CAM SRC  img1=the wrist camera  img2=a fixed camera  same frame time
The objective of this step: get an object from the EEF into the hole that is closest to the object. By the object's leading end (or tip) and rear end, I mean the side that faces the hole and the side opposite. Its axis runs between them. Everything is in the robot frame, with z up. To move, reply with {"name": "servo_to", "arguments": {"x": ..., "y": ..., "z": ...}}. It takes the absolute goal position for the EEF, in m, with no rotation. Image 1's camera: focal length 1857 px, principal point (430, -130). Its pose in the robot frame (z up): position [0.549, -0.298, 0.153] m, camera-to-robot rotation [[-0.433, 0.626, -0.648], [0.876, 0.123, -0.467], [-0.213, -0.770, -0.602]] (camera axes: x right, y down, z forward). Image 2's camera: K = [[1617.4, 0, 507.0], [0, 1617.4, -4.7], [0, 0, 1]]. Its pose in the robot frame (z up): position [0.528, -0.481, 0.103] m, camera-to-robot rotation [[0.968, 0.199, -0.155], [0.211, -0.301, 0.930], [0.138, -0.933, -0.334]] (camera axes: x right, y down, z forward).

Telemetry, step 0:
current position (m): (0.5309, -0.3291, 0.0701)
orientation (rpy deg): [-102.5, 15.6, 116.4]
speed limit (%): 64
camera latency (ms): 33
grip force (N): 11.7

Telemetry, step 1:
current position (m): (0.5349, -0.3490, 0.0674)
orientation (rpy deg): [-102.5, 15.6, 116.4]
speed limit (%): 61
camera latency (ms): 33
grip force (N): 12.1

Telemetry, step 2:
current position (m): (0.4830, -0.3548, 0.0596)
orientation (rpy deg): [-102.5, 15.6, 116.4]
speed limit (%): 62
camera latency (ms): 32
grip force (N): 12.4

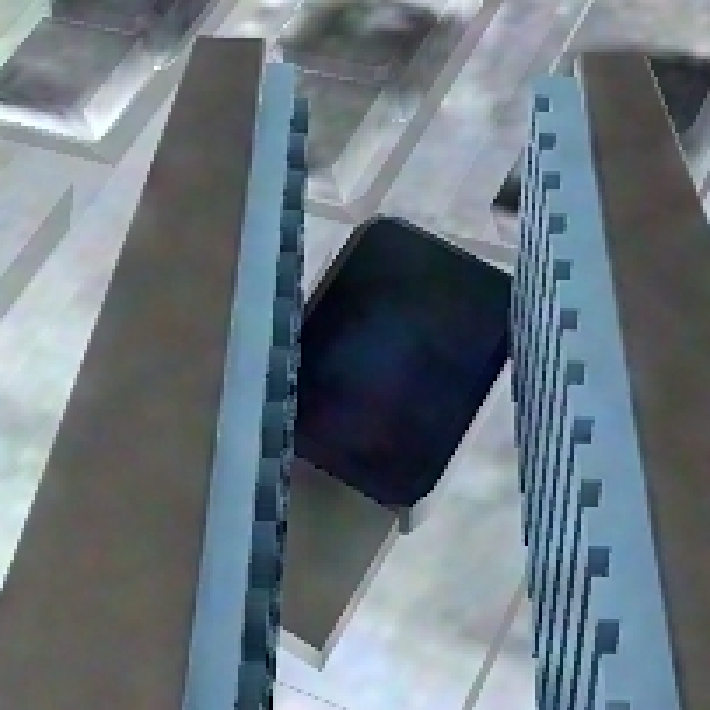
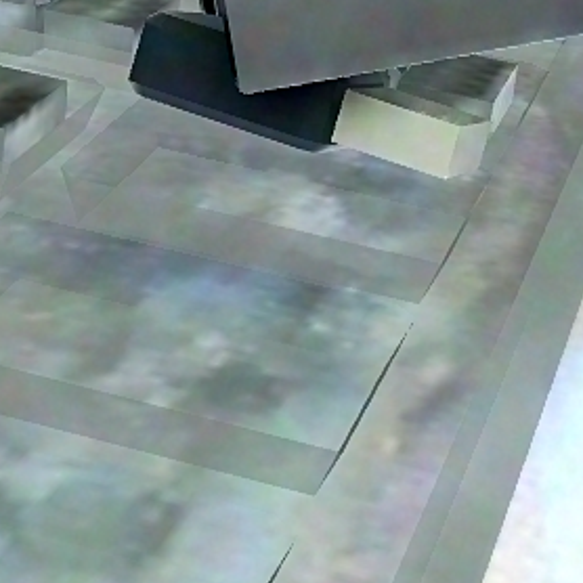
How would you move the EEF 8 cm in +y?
{"name": "servo_to", "arguments": {"x": 0.4830, "y": -0.2748, "z": 0.0596}}
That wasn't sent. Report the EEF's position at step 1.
(0.5349, -0.3490, 0.0674)
